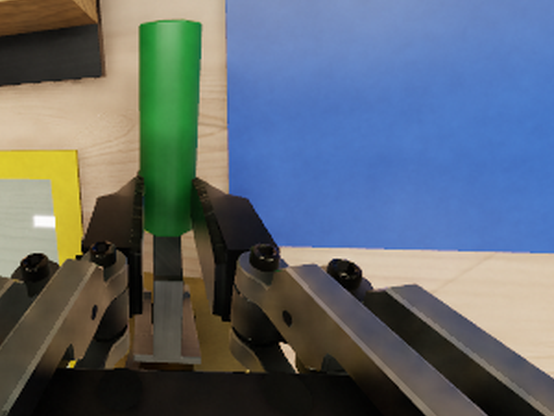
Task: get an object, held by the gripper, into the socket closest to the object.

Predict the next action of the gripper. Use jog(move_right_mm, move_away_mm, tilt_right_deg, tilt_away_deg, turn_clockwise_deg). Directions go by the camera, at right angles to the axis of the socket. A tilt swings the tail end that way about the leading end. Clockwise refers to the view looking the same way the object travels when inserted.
jog(-0.1, -0.2, 0, 1, 9)

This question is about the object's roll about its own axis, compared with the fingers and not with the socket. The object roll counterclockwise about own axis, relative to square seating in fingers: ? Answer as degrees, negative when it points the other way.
0
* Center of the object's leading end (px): [164, 322]
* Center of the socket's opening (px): [163, 336]
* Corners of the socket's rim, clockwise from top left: [142, 301], [195, 308], [192, 384], [123, 371]
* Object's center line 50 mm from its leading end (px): [166, 209]
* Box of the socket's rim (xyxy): [123, 301, 195, 384]
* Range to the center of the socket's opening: 16.0 cm
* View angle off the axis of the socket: 50 degrees
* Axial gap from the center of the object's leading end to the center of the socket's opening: 6.5 mm
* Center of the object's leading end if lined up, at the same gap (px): [164, 322]
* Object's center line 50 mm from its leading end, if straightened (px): [166, 208]
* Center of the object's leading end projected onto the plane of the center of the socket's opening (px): [164, 336]
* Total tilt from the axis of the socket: 1 degree
